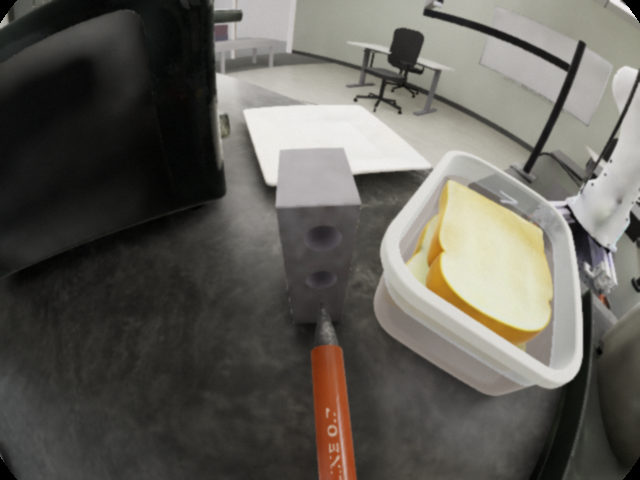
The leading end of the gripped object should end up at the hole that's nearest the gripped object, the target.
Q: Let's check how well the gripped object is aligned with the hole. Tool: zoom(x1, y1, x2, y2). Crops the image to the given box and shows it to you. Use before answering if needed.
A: zoom(260, 250, 380, 370)
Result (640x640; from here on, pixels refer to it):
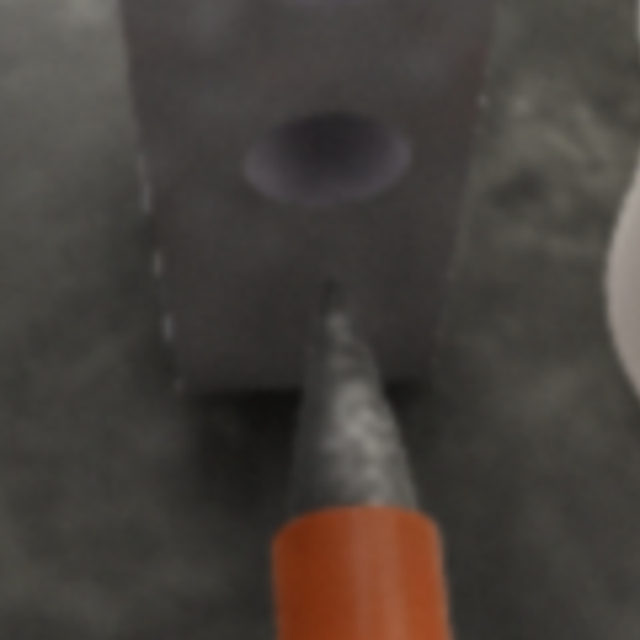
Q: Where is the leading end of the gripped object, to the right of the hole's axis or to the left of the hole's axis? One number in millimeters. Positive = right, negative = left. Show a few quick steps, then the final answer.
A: Leading end at x=333, y=280, hole at x=327, y=162
Gap along the axis ≈ 11.5 mm
Pushed straight in, it lands at x=321, y=163
Its miss has a component of 6.6 px left
Scale that way ≈ 11.74 px/mm
Offset = 6.6 / 11.74 = 0.6 mm
So: -0.6
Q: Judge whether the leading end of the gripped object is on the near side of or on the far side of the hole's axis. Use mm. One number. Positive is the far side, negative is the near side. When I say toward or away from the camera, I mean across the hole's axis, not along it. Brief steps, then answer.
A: Leading end at x=333, y=280, hole at x=327, y=162
Gap along the axis ≈ 11.5 mm
Pushed straight in, it lands at x=321, y=163
Its miss has a component of 0.7 px to the far side
Scale that way ≈ 6.43 px/mm
Offset = 0.7 / 6.43 = 0.1 mm
So: 0.1
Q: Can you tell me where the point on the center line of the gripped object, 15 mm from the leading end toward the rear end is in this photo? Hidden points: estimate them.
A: x=347, y=447
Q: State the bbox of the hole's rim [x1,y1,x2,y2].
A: [244, 113, 411, 206]
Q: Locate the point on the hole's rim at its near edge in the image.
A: x=323, y=114
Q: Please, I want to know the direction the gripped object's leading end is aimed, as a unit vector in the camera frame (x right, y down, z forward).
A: [-0.07, -0.70, 0.71]
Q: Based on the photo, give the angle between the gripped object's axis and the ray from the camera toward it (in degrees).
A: 58
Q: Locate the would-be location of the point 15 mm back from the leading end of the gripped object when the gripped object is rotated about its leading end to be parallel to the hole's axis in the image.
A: x=350, y=451
